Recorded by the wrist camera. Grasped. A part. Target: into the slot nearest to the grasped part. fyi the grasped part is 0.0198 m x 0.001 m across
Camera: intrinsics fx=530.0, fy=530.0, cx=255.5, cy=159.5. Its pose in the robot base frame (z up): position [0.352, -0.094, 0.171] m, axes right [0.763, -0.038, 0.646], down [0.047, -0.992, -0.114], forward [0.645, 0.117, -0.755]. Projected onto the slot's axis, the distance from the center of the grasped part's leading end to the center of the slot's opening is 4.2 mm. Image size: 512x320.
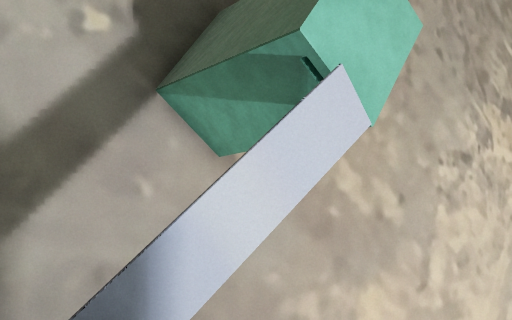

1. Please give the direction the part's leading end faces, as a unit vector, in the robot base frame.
[0.74, 0.65, 0.17]
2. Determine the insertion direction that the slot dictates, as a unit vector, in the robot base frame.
[0.64, 0.77, 0.00]
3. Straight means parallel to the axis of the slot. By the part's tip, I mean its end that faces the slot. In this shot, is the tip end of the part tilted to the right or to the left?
It's tilted to the right.
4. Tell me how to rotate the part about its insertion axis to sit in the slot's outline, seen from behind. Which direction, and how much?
Counterclockwise, 4 degrees
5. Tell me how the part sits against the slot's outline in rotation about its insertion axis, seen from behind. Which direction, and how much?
Clockwise, 4 degrees
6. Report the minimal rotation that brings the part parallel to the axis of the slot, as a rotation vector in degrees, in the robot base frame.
[-7, 6, 9]
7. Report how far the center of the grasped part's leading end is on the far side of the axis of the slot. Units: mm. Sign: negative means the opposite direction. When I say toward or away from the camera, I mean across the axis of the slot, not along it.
-8
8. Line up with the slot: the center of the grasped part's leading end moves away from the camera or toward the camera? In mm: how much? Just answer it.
8 mm away
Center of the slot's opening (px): [324, 85]
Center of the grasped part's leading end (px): [355, 94]
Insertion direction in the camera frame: [0.46, -0.73, 0.50]
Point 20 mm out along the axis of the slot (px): [295, 135]
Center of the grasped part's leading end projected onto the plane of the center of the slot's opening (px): [361, 84]
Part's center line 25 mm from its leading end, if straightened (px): [319, 163]
